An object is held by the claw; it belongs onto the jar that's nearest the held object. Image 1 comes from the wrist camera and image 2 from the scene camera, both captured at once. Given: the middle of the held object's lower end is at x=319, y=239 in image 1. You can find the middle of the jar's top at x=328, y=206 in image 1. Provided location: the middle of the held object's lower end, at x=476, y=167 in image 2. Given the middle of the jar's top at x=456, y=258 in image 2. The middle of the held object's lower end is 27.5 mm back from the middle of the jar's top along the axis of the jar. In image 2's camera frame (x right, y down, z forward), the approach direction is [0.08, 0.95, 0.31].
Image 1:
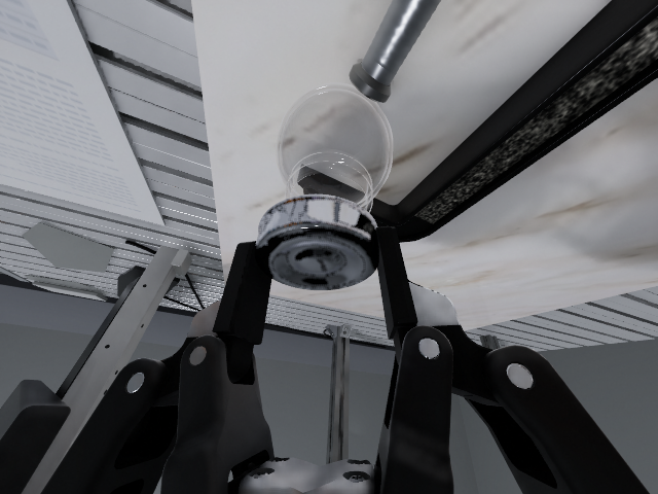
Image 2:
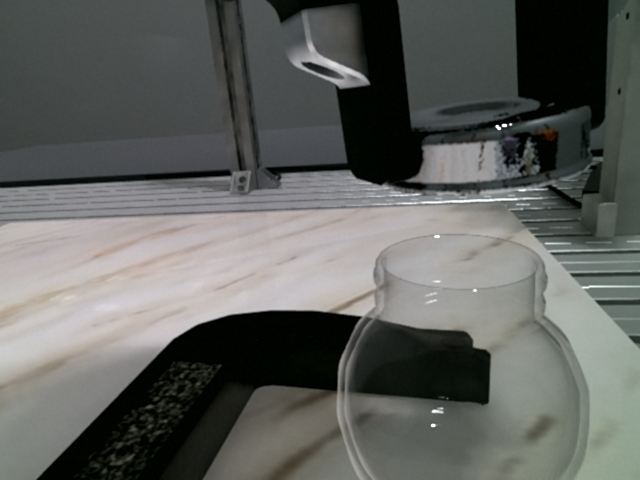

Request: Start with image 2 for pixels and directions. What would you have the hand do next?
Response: Swing the object's rear end 3° to the right and 3° away from the viewer, pivoting on its leading end. Move the object 5 mm to the left and 5 mm away from the viewer. Then slide it straight on.
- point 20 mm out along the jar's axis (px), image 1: x=324, y=235
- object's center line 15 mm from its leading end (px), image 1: x=317, y=268
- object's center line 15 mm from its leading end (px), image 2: x=474, y=109
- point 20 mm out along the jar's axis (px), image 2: x=457, y=191
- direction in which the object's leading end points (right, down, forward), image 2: [0.15, 0.93, 0.33]
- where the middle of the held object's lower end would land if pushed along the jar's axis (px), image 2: x=474, y=265
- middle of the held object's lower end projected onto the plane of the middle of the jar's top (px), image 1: x=324, y=196
